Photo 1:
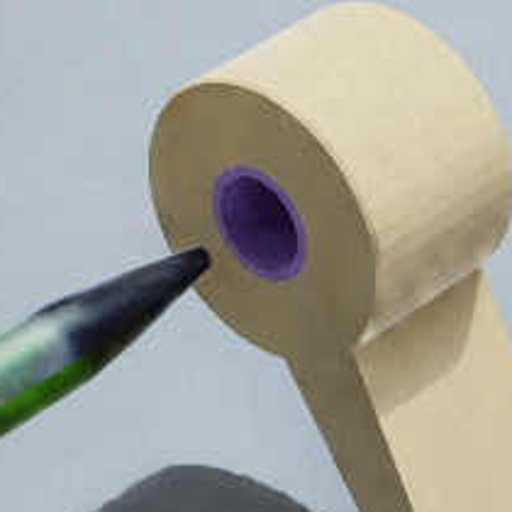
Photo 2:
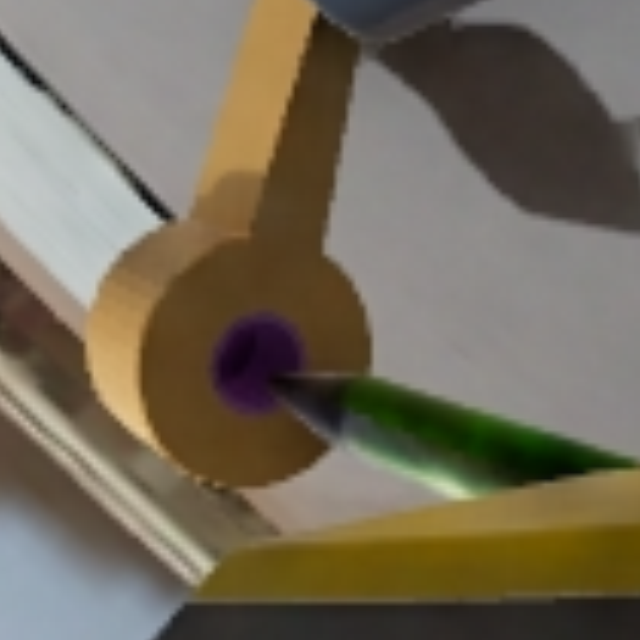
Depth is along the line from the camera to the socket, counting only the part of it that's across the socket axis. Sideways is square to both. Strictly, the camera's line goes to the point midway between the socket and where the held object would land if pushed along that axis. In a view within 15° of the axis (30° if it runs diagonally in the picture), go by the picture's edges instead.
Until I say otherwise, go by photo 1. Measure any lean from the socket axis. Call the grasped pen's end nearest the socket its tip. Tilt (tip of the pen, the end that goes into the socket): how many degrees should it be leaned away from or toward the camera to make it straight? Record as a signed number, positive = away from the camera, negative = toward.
6°
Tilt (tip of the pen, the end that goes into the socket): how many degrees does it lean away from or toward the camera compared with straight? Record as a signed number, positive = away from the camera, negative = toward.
-6°
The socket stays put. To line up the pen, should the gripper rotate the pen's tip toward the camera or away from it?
Rotate the tip 6° away from the camera.
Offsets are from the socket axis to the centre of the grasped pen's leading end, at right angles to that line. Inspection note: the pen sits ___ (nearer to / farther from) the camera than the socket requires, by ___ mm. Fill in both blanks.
Nearer to, 3 mm
